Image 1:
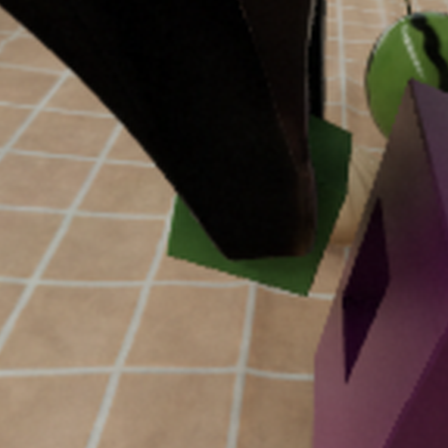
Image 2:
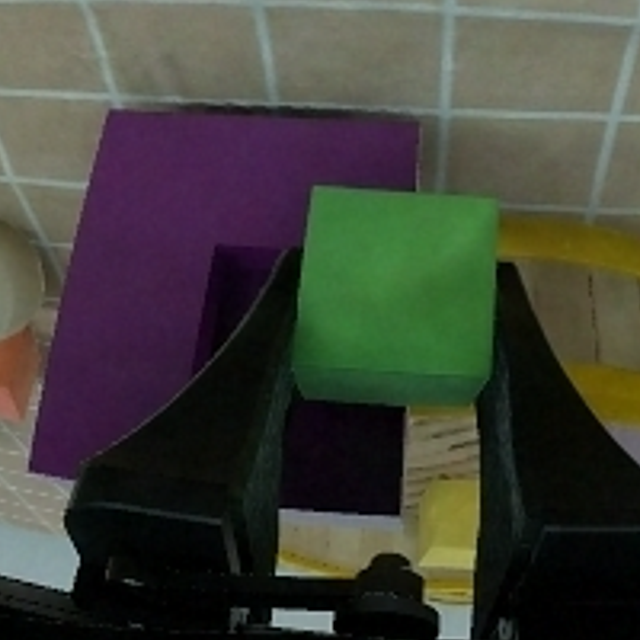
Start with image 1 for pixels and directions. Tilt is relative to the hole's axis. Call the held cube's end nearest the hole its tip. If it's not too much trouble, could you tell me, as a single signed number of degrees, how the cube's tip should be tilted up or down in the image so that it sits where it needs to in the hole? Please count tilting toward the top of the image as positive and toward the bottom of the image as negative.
+5°

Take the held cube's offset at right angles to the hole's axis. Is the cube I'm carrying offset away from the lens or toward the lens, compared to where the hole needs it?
It's offset away from the lens.

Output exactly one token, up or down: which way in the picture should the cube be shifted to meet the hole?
down

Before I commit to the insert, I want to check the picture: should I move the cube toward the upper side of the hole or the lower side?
Move it toward the lower side in the picture.

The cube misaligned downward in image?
No
